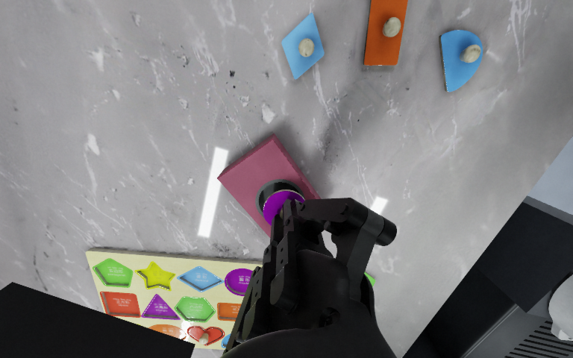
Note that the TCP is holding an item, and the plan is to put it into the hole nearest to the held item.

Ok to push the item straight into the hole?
Not yet. Tilt the item's back end 3.7° to the left, pivoting on its leading end. Move the item 0.50 cm to the left and 0.20 cm nearer to the camera. Then guide it straight in.

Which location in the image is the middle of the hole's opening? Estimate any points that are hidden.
(280, 202)

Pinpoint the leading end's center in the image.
(285, 209)

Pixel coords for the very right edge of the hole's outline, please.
(301, 202)

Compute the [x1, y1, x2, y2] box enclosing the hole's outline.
[258, 182, 301, 220]

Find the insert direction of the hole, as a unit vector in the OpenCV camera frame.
[0.00, -0.38, 0.93]

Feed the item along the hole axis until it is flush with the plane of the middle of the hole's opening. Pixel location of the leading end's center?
(285, 204)
